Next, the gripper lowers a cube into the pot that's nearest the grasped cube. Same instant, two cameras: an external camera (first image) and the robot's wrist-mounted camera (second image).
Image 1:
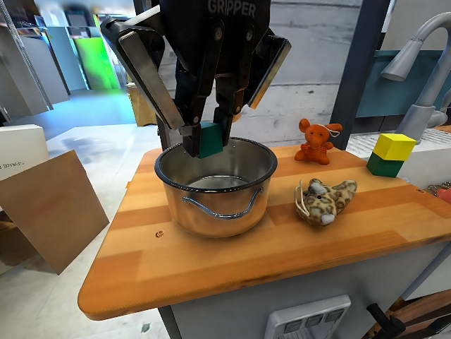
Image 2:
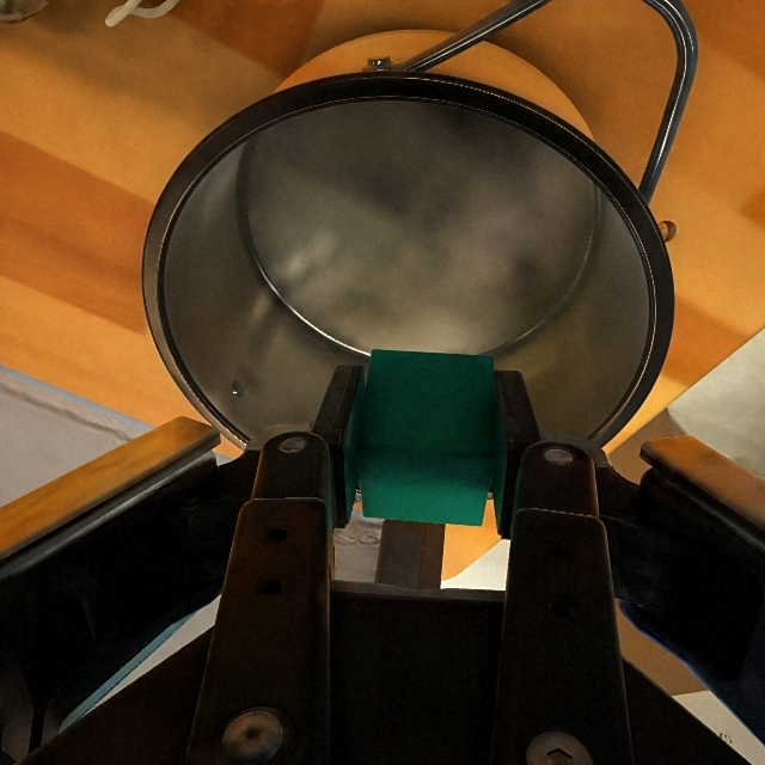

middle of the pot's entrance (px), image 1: (216, 155)
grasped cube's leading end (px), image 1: (204, 152)
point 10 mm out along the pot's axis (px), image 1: (216, 147)
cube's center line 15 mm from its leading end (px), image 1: (202, 138)
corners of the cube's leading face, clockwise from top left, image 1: (186, 152), (208, 145), (223, 151), (200, 159)
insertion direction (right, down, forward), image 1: [0.02, 0.87, 0.50]
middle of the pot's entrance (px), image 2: (396, 351)
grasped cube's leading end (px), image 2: (430, 392)
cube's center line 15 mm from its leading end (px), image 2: (426, 439)
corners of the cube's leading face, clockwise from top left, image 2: (371, 347), (493, 354), (481, 431), (376, 424)
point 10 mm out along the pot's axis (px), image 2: (392, 378)
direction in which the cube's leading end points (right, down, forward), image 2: [0.11, -0.74, 0.66]
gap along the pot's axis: 4 mm
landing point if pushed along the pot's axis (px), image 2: (431, 381)
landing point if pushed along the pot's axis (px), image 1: (204, 155)
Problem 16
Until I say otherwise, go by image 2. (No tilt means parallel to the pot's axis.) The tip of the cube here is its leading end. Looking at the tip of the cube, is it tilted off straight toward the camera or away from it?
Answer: Toward
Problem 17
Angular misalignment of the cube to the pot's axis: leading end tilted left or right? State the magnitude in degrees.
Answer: 1° left
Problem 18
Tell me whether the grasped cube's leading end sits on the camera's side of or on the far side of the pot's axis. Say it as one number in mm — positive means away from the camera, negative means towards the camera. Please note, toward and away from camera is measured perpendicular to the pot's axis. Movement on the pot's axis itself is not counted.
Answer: 9
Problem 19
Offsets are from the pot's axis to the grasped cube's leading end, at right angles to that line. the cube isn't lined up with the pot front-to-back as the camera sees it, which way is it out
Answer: back, away from the camera
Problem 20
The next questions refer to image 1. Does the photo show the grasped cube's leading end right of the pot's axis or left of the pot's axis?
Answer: left
